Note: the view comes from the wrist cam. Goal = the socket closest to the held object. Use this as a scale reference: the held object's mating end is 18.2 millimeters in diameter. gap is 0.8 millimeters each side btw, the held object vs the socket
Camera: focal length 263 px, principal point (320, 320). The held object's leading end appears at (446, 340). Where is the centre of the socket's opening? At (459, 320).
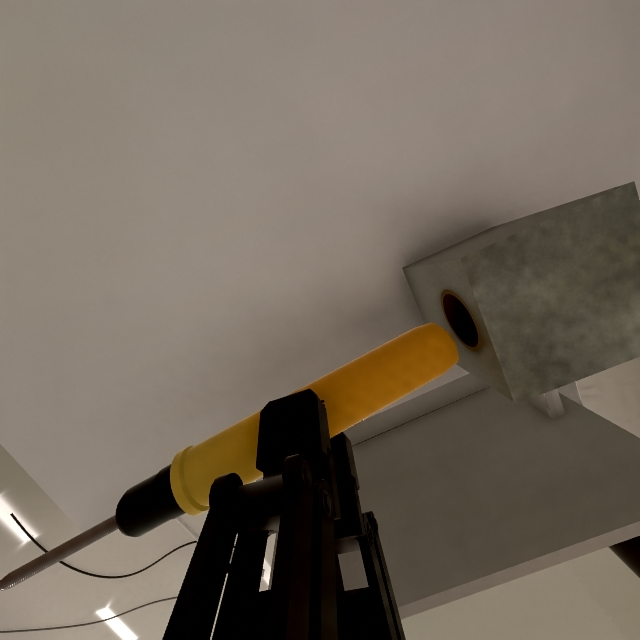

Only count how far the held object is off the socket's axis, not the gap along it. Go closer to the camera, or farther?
Closer.
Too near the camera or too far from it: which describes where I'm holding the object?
Too far from it.
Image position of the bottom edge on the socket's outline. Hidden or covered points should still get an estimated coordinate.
(474, 347)
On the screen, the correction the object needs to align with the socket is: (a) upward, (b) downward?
(a) upward
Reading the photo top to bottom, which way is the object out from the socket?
Toward the bottom
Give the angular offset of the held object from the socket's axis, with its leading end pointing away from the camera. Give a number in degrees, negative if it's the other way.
7
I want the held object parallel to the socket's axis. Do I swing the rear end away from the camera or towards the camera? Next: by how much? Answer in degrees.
7° away
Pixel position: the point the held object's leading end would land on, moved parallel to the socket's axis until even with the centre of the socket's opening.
(463, 333)
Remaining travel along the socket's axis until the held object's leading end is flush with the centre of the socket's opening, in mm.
6.0 mm
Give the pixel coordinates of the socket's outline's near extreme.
(470, 314)
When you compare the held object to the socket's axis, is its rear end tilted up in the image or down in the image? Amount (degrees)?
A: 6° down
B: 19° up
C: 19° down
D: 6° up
A
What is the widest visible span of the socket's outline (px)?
60
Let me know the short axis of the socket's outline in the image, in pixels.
22
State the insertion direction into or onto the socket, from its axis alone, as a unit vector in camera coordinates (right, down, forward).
[0.91, -0.40, -0.09]
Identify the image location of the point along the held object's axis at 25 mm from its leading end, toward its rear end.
(384, 374)
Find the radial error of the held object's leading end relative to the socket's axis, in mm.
5.1
